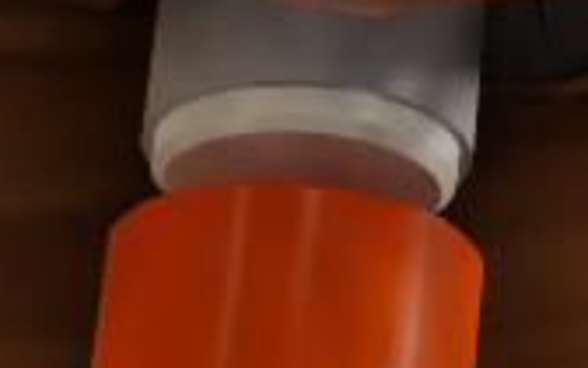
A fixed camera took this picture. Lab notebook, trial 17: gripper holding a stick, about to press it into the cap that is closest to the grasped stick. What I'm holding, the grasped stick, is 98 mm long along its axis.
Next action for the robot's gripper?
It's lined up and straight, so push it straight in.
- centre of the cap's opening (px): (290, 254)
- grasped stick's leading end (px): (299, 192)
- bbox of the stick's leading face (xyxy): [148, 127, 454, 250]
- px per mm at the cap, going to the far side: 4.9
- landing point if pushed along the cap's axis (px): (292, 255)
